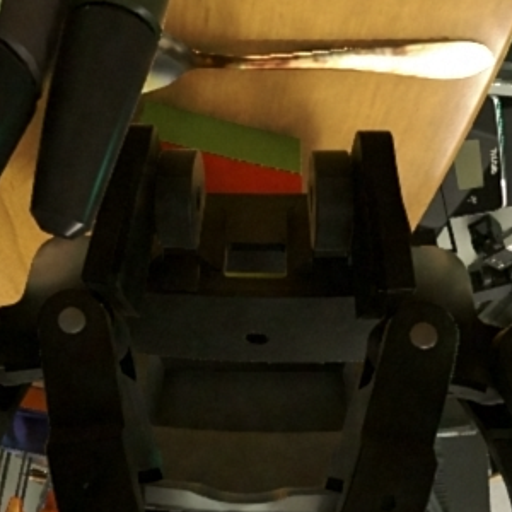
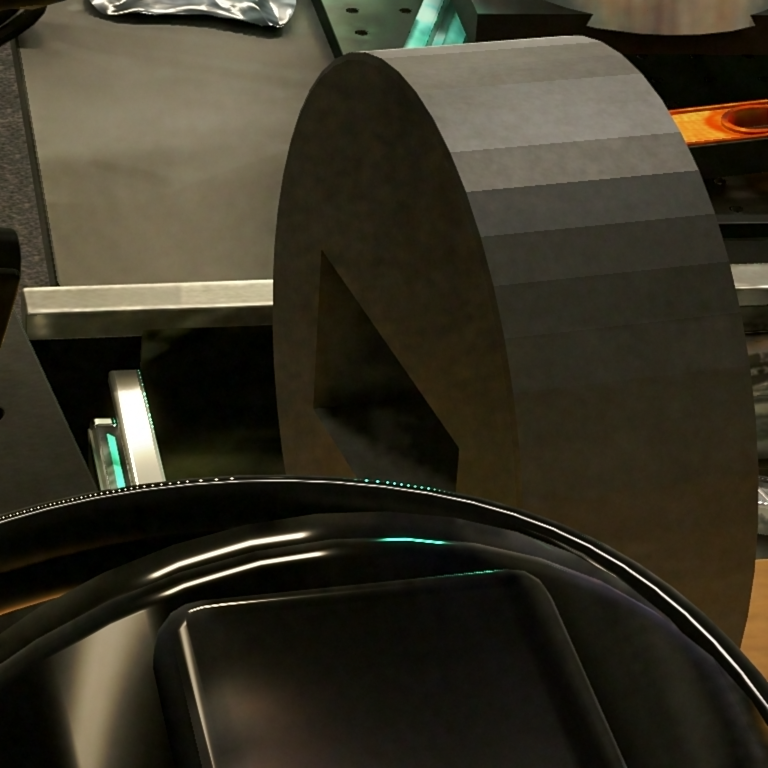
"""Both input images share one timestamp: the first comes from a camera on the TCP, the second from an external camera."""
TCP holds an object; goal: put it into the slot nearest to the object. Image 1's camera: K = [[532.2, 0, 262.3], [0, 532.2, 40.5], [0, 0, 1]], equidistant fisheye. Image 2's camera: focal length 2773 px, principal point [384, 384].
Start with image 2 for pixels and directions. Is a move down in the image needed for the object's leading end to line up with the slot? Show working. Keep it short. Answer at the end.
Leading end at [72, 475], slot at [380, 425]
Gap along the axis ≈ 58.1 mm
Pushed straight in, it lands at [373, 438]
Its miss has a component of 12.8 px down in the image
Scale that way ≈ 5.32 px/mm
Offset = 12.8 / 5.32 = 2.4 mm
So: no

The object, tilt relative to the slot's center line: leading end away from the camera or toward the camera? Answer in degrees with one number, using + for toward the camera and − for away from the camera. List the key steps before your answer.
If it were straight, the object would be seen about 78° from end-on
It's seen about 83° from end-on
Its back end leans 83 - 78 = 5° away from the camera, so its leading end points toward the camera
So: +5

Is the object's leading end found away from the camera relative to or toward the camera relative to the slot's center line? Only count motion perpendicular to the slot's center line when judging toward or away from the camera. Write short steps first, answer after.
Image 2: leading end at [72, 475], slot at [380, 425]
Image 1: leading end at [258, 312], slot at [251, 388]
Let g be the gap along the axis, d the offset away from image 2's camera, and s the offset downward in image 2
s ≈ 2.4 mm
In image 2 it looks 56.9 mm out along the axis: 0.95 g + 0.31 d = 56.9
In image 1 it looks 3.7 mm across the axis (right is positive): 0.9 d - 0.44 s = 3.7
Solving: g = 58.2 mm, d = 5.3 mm
So: away

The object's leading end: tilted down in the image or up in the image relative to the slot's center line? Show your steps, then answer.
Leading end at [72, 475]
10 mm back along its center line: [19, 489]
If it were straight, that would be at [18, 482]
The difference has a component of 7.4 px down in the image
At about 5.51 px/mm, that's 7.4 / 5.51 = 1.3 mm
Its back end leans asin(1.3 / 10) = 7° that way, so its leading end points up in the image
So: up
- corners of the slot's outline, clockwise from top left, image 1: [151, 340], [353, 343], [360, 430], [140, 425]
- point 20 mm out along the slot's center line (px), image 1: [249, 371]
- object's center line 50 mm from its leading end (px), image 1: [254, 182]
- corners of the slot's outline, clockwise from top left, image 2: [321, 249], [459, 445], [445, 617], [312, 408]
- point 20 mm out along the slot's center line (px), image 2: [278, 437]
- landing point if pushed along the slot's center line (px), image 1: [260, 376]
